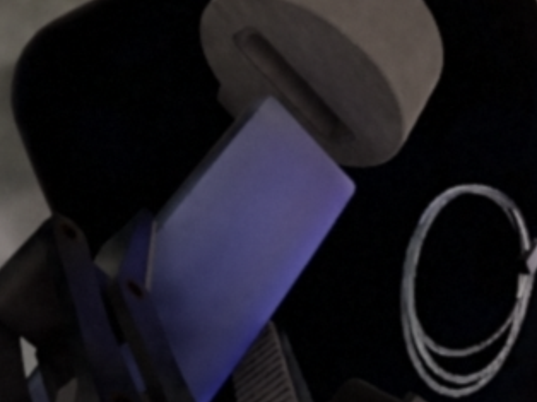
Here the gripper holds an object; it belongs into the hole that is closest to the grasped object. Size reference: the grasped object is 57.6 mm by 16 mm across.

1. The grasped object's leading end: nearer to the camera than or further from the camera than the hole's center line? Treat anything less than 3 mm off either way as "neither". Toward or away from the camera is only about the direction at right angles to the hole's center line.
further
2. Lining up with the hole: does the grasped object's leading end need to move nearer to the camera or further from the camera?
nearer
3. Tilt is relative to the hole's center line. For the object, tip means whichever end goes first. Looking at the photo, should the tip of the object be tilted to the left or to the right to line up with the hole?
To the left.
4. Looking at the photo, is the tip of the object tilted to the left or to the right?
To the right.
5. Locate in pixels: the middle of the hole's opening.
(294, 89)
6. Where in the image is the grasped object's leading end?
(308, 142)
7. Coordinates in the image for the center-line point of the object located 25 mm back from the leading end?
(274, 187)
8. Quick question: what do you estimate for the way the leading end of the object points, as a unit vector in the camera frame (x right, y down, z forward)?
[0.54, -0.69, 0.48]
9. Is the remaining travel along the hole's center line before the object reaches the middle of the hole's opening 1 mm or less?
no
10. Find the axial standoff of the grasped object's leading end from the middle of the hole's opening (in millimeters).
13 mm
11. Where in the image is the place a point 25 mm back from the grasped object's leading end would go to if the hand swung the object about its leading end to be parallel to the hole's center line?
(276, 188)
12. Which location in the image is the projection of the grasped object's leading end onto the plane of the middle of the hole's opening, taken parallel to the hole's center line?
(324, 118)
